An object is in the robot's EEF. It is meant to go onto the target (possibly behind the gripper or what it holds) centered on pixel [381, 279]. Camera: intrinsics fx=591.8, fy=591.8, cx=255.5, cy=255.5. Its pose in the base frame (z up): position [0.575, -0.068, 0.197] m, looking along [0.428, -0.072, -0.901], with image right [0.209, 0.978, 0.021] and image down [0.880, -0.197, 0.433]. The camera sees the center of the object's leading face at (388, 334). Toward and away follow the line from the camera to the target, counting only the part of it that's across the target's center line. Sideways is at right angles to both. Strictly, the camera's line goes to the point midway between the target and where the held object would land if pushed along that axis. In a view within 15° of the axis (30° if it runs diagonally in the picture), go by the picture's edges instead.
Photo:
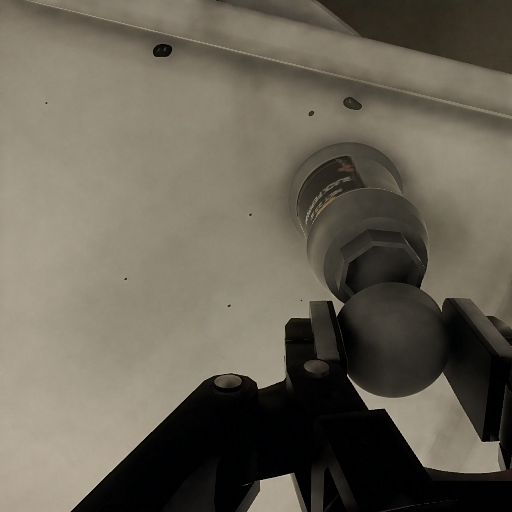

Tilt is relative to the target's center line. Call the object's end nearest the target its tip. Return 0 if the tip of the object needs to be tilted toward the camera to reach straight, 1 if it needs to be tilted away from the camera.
0

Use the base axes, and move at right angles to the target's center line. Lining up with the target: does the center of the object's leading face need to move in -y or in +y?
+y

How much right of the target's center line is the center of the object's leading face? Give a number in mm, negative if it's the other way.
-4

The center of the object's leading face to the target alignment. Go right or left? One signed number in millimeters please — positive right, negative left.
4

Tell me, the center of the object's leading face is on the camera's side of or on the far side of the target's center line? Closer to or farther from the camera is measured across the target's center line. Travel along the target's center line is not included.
far side

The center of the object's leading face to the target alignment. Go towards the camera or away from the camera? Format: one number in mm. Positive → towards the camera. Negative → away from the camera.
11

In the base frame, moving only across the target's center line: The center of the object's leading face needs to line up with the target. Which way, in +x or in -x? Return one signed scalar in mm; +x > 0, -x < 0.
-12

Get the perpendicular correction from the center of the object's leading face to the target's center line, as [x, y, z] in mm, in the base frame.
[-11.7, 1.6, 0.0]

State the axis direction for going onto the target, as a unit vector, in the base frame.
[0.00, 0.00, -1.00]
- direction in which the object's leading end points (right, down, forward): [0.02, -0.32, 0.95]
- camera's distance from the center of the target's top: 17.3 cm
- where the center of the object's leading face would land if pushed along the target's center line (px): (380, 314)
